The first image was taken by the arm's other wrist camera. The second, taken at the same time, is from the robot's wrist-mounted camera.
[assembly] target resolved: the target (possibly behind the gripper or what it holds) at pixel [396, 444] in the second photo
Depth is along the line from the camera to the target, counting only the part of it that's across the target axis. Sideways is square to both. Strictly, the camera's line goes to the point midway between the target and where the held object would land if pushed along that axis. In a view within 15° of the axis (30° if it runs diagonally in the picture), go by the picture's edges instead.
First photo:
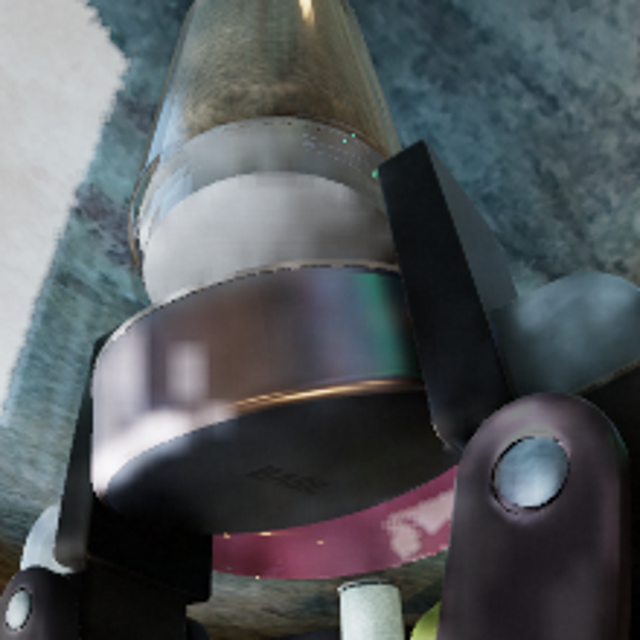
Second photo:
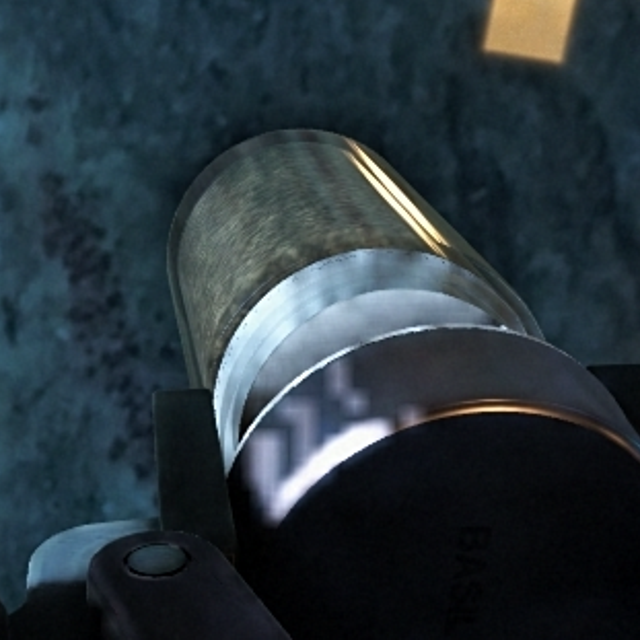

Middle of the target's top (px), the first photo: [275, 287]
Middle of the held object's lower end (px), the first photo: [280, 371]
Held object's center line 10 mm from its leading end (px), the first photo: [296, 446]
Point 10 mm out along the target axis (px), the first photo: [276, 343]
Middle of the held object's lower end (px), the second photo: [426, 503]
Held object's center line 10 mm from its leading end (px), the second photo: [451, 567]
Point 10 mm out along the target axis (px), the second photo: [415, 481]
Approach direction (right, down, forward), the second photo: [-0.06, -0.20, 0.98]
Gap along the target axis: 14.3 mm
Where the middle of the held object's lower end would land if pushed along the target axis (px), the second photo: [398, 448]
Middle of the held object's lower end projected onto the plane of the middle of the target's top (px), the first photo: [278, 288]

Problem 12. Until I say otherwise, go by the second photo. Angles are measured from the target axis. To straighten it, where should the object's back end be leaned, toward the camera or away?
It should be leaned toward the camera.

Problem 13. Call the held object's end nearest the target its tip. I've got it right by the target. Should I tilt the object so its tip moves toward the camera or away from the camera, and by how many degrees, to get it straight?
Tip away from the camera, 13°
